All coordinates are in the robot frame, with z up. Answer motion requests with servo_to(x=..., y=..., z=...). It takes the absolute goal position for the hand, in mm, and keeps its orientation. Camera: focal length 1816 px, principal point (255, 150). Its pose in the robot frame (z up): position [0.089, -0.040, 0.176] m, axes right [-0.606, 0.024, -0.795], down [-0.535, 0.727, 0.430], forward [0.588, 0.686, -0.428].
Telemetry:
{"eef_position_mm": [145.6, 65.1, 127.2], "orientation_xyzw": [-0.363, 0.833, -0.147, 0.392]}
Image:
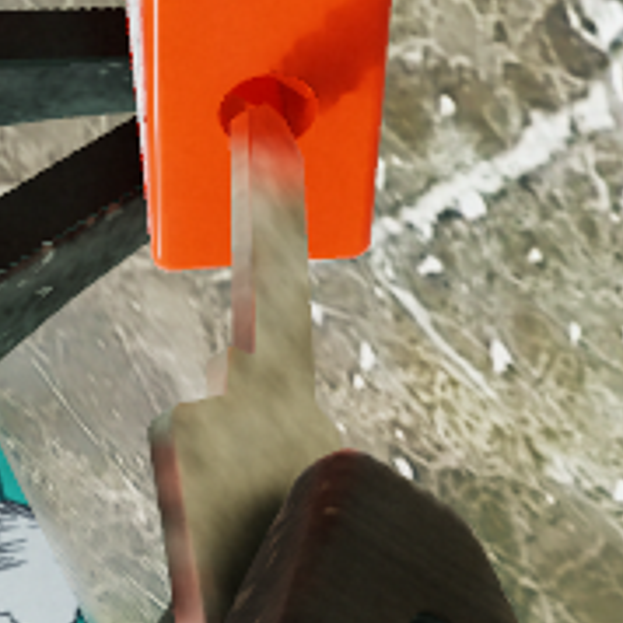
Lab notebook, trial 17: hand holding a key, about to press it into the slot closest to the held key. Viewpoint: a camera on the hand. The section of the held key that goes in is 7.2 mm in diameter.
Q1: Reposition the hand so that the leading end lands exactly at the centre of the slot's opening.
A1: servo_to(x=146.1, y=65.2, z=126.7)
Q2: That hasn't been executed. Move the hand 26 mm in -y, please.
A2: servo_to(x=145.6, y=39.1, z=127.2)
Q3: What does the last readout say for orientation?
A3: [-0.363, 0.833, -0.147, 0.392]
